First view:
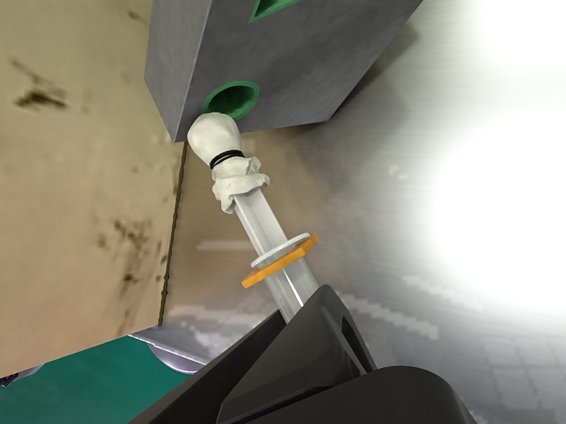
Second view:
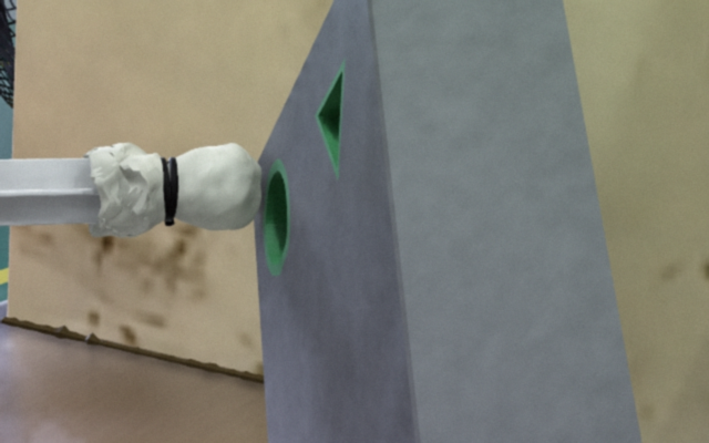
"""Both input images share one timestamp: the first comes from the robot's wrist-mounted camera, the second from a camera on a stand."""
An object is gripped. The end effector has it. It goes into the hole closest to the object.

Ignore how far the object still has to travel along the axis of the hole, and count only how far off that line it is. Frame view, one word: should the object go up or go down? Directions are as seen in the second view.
down
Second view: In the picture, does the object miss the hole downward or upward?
It misses upward in the picture.
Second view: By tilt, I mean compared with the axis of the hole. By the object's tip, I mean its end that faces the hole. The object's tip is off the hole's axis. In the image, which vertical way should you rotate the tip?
Down
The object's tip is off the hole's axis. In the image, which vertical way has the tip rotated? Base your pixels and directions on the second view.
Up
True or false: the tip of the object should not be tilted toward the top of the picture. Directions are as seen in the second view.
True
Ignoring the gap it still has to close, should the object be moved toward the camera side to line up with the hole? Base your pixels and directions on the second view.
Yes
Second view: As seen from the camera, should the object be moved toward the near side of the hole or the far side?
near
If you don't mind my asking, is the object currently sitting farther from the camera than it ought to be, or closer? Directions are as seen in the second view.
farther
